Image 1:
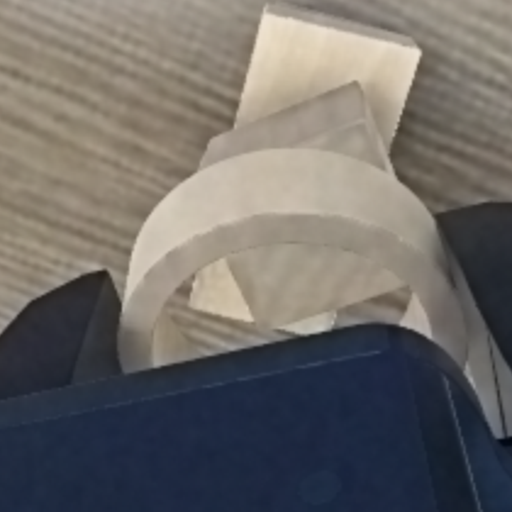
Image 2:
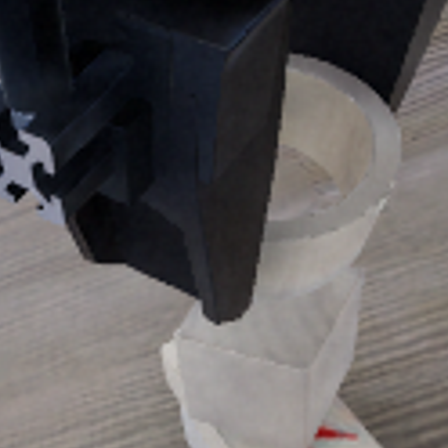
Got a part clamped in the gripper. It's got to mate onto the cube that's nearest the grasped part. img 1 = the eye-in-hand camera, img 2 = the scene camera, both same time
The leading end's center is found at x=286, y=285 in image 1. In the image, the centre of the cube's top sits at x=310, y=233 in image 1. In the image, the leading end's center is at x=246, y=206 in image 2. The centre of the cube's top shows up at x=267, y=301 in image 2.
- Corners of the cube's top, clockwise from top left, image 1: x=188, y=185, x=369, y=113, x=431, y=280, x=256, y=339
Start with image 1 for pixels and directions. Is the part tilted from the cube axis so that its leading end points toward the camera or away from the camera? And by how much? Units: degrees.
Toward, 13°
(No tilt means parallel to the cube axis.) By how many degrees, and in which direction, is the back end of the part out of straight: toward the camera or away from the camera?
13°, away from the camera
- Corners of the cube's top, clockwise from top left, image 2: x=232, y=239, x=366, y=266, x=309, y=376, x=171, y=335
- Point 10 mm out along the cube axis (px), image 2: x=267, y=266
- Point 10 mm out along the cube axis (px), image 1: x=310, y=255
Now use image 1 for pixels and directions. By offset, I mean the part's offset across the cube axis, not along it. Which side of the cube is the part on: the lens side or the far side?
the lens side
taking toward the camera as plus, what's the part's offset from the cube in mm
+1.6 mm
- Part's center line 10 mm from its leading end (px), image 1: x=289, y=331
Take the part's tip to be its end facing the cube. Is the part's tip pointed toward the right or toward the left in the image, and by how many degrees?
Toward the left, 3°
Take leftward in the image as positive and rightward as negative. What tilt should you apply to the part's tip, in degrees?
-3°
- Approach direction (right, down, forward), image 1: [0.13, -0.39, 0.91]
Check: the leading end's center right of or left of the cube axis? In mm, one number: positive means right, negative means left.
-3.2
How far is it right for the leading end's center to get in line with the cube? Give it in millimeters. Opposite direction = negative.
+3.2
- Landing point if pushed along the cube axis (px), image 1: x=289, y=223
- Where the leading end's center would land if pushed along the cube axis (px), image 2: x=250, y=306
